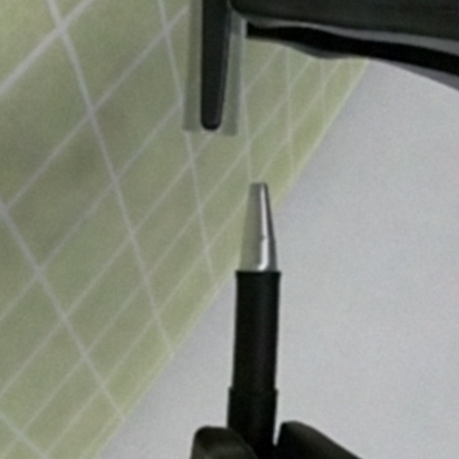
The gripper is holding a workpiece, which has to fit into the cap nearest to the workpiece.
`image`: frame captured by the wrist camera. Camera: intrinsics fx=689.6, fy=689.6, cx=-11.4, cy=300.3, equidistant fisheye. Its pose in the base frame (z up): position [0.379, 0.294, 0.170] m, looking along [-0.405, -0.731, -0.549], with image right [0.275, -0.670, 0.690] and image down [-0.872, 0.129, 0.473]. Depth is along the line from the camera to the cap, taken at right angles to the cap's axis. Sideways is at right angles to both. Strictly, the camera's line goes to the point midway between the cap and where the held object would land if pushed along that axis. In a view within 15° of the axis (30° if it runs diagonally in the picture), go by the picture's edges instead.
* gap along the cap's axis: 0.74 cm
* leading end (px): (258, 182)
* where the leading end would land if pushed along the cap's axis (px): (262, 141)
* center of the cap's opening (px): (210, 133)

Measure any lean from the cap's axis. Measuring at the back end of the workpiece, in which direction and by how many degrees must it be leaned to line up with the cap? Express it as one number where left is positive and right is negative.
+6°

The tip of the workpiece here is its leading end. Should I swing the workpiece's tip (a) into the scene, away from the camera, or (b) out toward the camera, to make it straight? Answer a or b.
b

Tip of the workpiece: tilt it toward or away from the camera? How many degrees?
Toward, 6°

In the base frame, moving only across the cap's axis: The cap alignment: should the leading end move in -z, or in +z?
-z
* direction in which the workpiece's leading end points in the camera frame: [0.00, -1.00, -0.09]

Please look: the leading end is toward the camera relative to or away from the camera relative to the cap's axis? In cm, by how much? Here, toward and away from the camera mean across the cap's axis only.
Unclear from this view: probably between 0.60 cm away and 2.50 cm away. I'd look again from closer, or from another side.

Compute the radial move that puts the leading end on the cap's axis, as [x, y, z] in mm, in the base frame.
[-1.4, 12.3, -4.6]
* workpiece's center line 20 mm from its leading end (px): (257, 296)

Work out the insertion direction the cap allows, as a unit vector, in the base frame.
[0.95, 0.00, -0.30]

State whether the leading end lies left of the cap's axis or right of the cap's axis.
right

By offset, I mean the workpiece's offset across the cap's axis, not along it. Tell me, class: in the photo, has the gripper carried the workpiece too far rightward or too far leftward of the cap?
It has carried it too far rightward.

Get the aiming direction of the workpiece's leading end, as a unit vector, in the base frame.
[0.90, -0.06, -0.42]
